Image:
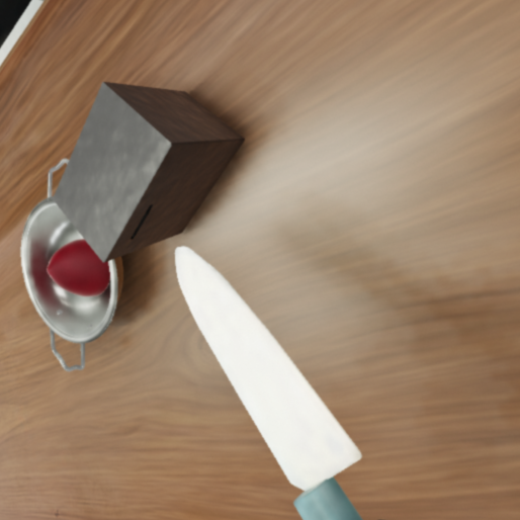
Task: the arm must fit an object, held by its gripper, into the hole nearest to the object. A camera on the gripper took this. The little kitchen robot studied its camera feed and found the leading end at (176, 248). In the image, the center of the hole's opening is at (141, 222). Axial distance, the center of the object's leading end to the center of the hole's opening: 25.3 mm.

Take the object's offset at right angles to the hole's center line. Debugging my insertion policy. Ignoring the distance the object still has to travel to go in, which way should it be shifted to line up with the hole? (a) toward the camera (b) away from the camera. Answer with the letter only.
b
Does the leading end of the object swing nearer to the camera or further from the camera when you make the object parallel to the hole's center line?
nearer
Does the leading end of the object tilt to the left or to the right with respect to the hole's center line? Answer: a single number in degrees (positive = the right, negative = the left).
10
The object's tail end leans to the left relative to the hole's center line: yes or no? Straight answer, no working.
yes
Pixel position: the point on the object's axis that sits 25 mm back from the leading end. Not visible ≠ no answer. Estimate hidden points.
(209, 299)
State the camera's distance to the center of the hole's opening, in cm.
18.2 cm
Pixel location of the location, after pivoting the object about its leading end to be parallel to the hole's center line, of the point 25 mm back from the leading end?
(220, 295)
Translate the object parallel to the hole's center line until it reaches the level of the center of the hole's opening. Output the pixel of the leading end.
(138, 207)
